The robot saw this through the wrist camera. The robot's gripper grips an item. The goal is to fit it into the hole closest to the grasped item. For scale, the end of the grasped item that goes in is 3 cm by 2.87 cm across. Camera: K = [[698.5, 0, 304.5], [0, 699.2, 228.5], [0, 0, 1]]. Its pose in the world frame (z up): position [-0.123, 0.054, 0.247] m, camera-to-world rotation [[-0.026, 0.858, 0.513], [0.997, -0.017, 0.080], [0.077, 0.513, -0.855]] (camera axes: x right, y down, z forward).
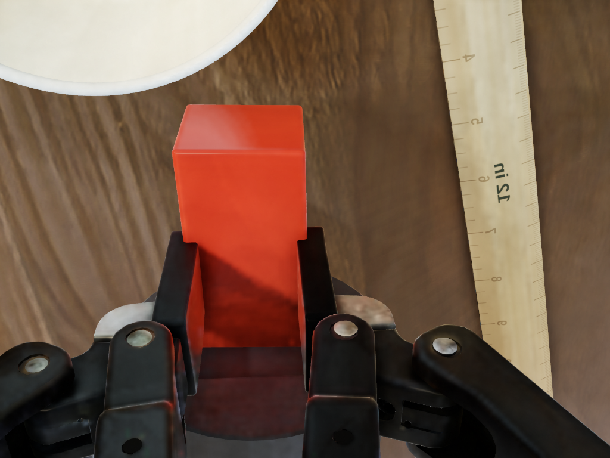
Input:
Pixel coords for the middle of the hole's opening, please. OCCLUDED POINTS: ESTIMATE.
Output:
[256, 335]

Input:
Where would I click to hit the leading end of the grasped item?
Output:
[255, 314]

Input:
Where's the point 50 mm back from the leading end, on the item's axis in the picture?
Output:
[250, 151]

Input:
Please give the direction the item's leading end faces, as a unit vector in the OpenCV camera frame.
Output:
[-0.02, 0.86, 0.52]

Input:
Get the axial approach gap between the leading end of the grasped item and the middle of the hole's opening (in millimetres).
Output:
3.3 mm

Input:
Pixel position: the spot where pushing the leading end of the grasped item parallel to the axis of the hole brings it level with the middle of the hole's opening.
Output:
[255, 323]

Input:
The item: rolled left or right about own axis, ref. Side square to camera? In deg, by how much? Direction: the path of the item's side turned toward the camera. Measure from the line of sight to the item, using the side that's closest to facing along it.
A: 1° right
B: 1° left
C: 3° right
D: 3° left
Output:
D

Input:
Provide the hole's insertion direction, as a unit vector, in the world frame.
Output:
[1.00, 0.00, 0.00]

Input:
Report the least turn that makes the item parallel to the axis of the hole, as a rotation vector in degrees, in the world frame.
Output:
[0, 0, -1]

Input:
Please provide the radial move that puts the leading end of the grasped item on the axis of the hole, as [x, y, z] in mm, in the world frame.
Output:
[0.0, 0.2, 4.9]

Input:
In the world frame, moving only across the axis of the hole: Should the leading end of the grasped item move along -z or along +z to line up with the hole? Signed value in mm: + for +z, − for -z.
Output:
4.9

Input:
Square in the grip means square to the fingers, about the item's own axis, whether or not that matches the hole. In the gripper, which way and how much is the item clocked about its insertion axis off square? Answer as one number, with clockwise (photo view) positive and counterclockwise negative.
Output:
2°

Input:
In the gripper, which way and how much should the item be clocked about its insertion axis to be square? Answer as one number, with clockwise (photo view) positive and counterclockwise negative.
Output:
-2°

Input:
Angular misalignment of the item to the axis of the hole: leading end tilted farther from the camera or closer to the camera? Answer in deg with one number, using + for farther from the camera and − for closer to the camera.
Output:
0

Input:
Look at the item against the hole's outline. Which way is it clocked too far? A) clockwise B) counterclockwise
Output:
A

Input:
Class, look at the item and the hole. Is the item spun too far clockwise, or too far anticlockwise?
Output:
clockwise

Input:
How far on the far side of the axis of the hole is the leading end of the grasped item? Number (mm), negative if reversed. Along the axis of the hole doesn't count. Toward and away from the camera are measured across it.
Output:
4.9

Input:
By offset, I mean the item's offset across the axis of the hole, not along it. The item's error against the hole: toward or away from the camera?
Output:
Away
